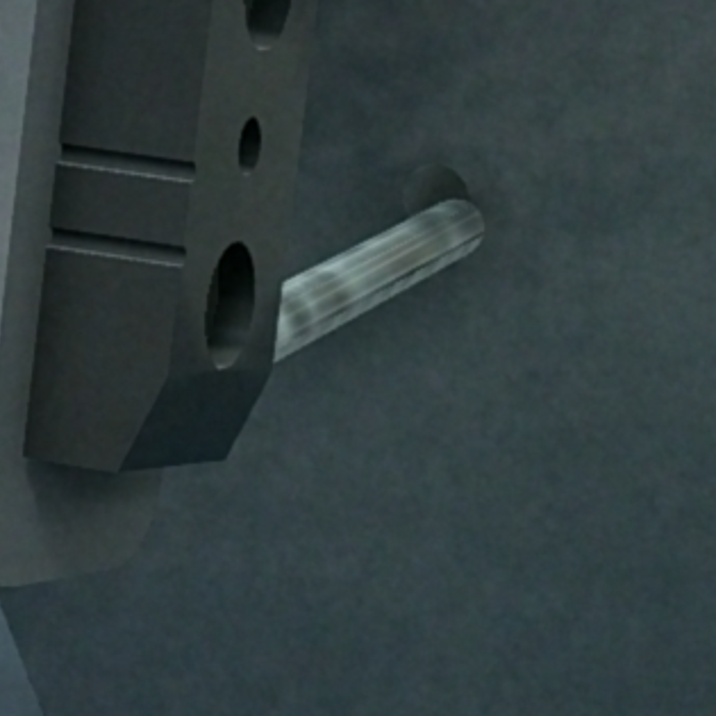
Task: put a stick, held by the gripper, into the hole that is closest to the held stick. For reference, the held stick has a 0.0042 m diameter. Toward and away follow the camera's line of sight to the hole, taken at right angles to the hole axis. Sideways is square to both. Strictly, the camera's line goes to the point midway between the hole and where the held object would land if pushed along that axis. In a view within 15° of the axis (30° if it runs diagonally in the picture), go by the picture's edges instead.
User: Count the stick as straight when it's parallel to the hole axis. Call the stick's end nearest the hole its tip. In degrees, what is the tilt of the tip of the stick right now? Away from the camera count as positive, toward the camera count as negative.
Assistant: +2°
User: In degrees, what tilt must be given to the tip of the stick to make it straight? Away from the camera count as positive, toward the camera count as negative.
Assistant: -2°
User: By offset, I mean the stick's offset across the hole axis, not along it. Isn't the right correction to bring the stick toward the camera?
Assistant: No
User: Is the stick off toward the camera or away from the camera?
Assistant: toward the camera
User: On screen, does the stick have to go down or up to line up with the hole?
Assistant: Up
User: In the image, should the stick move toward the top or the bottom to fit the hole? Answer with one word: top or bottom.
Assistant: top
